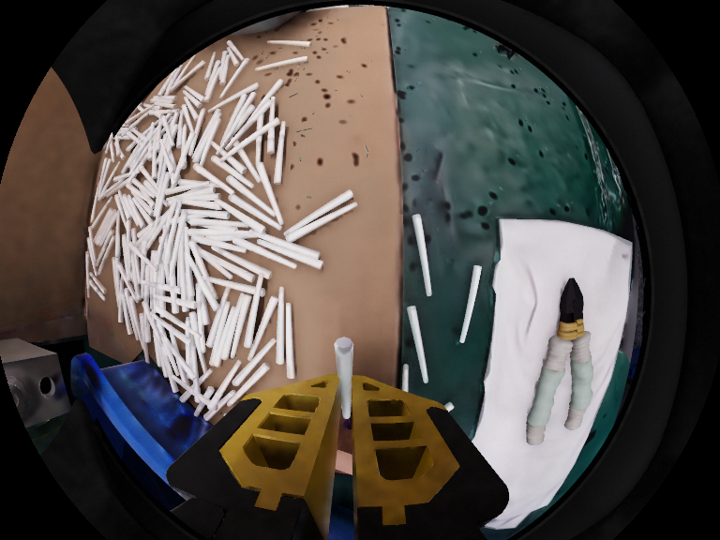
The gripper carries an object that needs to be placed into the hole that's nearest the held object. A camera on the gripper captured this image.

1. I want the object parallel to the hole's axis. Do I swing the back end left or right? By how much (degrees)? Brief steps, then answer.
Leading end at (346, 416)
50 mm back along its center line: (344, 345)
If it were straight, that would be at (328, 344)
The difference has a component of 14.9 px right
At about 3.23 px/mm, that's 14.9 / 3.23 = 4.6 mm
Its back end leans asin(4.6 / 50) = 5° that way, so its leading end points left
Answer: left, 5 degrees

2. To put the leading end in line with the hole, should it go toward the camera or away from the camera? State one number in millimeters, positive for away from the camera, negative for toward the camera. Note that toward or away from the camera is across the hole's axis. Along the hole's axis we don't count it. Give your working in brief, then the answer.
Leading end at (346, 416), hole at (349, 423)
Gap along the axis ≈ 9.3 mm
Pushed straight in, it lands at (348, 424)
Its miss has a component of 0.4 px toward the camera
Scale that way ≈ 1.78 px/mm
Offset = 0.4 / 1.78 = 0.2 mm
Answer: +0.2

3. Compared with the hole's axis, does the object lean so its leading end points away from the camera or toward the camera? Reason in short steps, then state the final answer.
Leading end at (346, 416)
50 mm back along its center line: (344, 345)
If it were straight, that would be at (328, 344)
The difference has a component of 3.7 px toward the camera
At about 2.34 px/mm, that's 3.7 / 2.34 = 1.6 mm
Its back end leans asin(1.6 / 50) = 2° that way, so its leading end points away from the camera
Answer: away
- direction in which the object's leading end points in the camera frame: [-0.02, 0.85, 0.52]
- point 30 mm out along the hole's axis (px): (341, 393)
